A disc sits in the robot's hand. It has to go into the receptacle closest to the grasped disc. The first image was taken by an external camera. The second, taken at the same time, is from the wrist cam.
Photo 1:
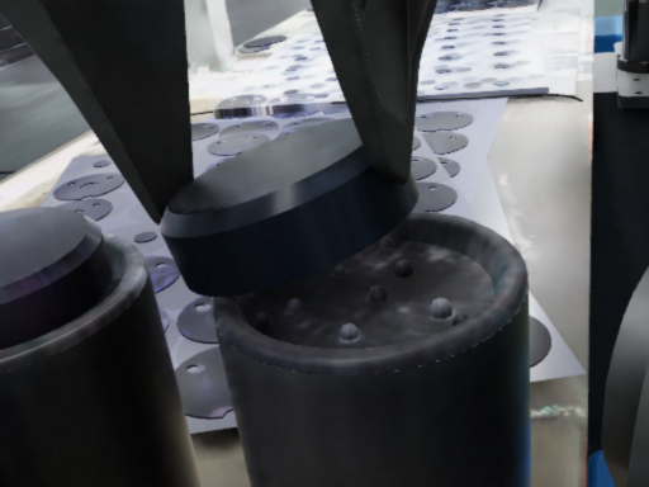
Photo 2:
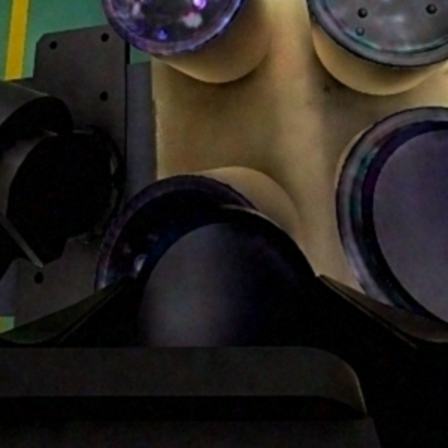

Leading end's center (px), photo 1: (300, 231)
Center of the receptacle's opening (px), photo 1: (365, 271)
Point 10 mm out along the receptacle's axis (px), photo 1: (361, 232)
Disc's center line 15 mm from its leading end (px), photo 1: (276, 173)
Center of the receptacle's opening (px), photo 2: (186, 289)
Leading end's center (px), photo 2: (225, 306)
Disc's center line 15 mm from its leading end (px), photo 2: (227, 322)
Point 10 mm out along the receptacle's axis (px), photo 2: (177, 297)
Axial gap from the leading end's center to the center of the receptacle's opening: 9 mm
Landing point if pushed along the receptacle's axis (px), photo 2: (231, 298)
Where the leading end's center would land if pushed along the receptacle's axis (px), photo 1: (305, 263)
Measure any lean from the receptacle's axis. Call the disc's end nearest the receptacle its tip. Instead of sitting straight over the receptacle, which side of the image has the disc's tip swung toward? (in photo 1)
Right
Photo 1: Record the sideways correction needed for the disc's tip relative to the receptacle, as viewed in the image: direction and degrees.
Left, 13°
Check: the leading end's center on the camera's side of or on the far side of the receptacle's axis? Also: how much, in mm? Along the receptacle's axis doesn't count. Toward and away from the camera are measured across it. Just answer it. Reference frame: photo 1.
Far side, 8 mm
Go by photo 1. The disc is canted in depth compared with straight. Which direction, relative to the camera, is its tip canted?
Toward the camera
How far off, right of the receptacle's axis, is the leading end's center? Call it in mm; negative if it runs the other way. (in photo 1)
-14
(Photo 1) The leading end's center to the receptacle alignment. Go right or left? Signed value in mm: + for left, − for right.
-14
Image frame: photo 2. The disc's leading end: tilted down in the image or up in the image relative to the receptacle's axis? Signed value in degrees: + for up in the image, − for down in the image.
-1
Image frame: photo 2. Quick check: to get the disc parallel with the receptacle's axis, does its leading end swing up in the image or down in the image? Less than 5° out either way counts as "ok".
ok
